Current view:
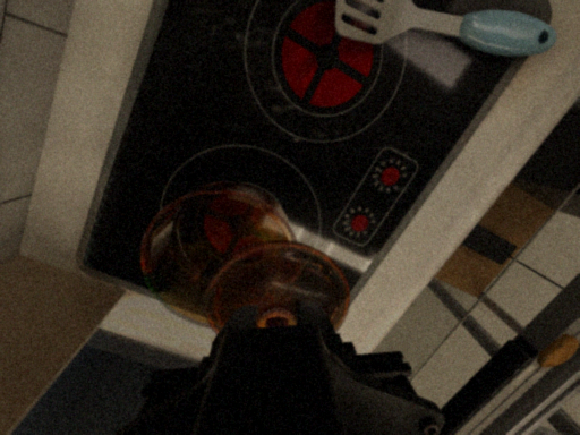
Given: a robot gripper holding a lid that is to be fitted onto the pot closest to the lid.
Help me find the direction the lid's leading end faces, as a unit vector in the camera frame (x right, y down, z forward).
[-0.06, -0.40, 0.91]

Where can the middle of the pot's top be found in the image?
[223, 265]

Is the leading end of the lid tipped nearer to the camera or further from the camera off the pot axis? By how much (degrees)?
3° nearer

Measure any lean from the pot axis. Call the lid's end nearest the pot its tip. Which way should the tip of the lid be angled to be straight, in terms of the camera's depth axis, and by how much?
Away from the camera, 3°

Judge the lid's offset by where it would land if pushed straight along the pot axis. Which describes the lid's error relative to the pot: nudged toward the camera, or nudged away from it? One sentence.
It's nudged away from the camera.

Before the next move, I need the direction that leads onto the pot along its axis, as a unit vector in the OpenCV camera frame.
[-0.05, -0.35, 0.94]

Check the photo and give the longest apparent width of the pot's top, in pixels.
155

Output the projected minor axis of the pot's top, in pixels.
132

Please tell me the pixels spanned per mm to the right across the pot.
1.8

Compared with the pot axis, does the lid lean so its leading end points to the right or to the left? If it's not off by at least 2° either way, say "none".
none

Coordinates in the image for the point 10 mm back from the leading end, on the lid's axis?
[277, 316]

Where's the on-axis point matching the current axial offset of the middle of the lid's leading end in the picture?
[221, 270]

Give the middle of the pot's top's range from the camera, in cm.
15.9 cm

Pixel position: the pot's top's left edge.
[143, 255]

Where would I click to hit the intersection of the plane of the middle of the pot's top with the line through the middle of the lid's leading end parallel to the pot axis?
[277, 297]

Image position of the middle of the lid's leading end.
[277, 303]

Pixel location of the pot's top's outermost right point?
[297, 275]
